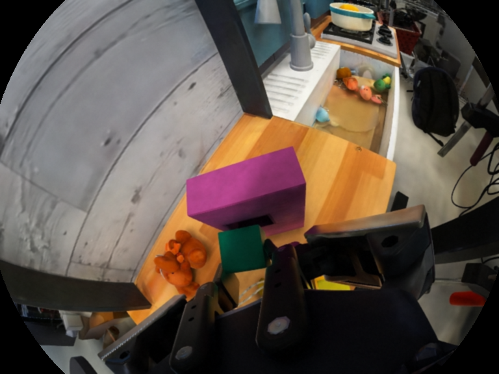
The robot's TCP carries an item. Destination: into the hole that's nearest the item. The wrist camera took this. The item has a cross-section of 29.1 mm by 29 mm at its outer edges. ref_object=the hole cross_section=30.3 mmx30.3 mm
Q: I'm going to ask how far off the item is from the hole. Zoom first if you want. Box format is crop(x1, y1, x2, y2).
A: crop(180, 180, 300, 300)
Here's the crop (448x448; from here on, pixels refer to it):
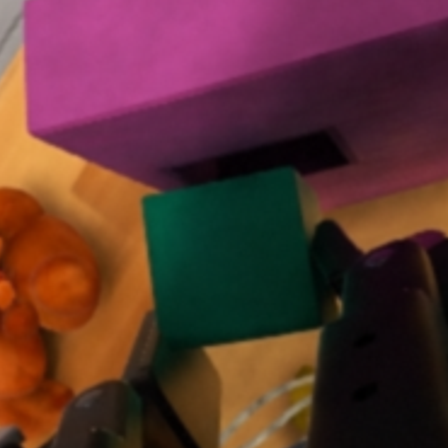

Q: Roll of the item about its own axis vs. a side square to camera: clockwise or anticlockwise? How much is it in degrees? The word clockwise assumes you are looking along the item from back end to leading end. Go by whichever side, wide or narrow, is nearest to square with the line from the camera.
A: 13.5 deg anticlockwise

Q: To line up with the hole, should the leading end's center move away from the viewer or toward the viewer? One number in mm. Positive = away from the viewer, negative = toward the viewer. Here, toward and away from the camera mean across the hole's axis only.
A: 0.7

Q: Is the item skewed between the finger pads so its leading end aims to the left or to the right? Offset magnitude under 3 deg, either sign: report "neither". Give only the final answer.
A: Right

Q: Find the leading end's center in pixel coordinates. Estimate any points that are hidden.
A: (235, 195)

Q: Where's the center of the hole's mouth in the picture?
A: (266, 166)

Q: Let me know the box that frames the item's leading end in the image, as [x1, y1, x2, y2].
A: [139, 164, 317, 218]

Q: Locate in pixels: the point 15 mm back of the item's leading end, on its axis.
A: (246, 268)

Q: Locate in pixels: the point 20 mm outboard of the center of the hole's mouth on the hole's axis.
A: (285, 263)

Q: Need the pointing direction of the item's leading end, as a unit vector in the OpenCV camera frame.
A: [-0.16, -0.88, 0.44]

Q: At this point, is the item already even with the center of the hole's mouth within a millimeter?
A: No

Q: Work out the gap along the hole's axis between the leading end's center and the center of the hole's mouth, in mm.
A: 4.8

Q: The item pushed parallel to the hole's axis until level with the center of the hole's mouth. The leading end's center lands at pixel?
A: (231, 172)

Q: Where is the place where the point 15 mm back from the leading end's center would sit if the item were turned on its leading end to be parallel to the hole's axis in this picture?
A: (247, 268)

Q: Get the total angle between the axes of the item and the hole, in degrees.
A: 0.9
